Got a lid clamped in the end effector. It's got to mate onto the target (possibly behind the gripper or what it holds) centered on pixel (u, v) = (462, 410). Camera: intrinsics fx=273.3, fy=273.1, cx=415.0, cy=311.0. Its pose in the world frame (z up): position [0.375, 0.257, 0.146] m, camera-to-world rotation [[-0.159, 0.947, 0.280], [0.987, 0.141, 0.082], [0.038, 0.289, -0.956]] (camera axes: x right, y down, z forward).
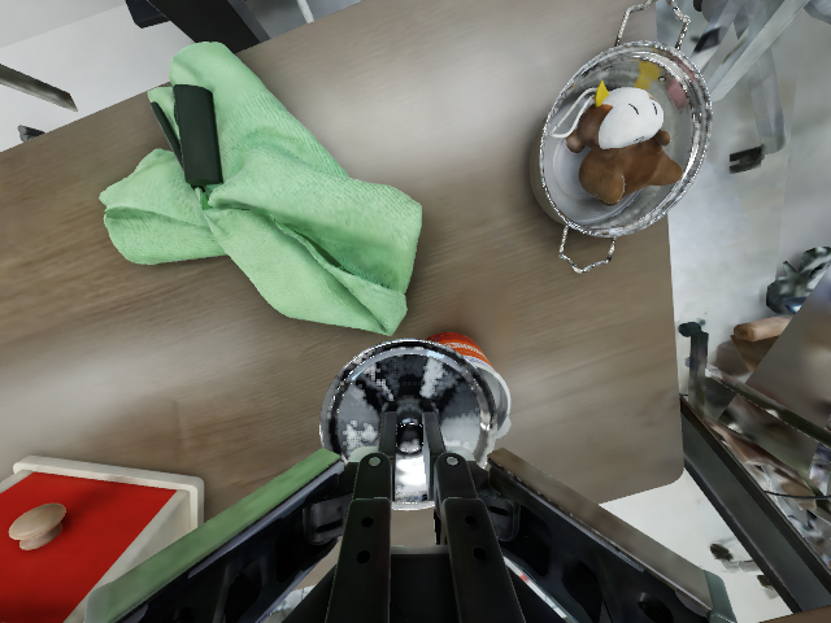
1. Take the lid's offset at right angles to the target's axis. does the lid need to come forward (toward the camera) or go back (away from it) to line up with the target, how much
back, 12.2 mm
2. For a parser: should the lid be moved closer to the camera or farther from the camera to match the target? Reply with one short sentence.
It should be moved farther from the camera.
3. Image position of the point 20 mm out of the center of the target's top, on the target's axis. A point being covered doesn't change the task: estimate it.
(469, 433)
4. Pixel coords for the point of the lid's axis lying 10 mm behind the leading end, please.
(409, 434)
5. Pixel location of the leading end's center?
(409, 424)
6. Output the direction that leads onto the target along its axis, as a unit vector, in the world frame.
[0.00, 0.00, -1.00]
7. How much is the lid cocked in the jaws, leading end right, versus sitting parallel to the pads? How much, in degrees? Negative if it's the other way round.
1
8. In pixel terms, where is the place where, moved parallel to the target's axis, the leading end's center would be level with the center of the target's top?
(409, 403)
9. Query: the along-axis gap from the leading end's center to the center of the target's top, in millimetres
19.4 mm
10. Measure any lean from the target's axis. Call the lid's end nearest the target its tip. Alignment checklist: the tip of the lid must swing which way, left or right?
right
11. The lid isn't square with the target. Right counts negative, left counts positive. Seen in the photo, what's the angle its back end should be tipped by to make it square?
2°
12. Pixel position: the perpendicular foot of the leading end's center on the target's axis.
(469, 432)
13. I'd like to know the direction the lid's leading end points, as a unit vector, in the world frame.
[0.21, 0.03, -0.98]
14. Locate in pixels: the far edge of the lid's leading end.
(425, 505)
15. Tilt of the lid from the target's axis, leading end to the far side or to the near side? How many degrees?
far side, 12 degrees
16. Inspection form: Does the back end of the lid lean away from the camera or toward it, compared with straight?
The back end leans 12° toward the camera.
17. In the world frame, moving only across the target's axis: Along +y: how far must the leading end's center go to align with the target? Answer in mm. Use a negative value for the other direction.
34.8
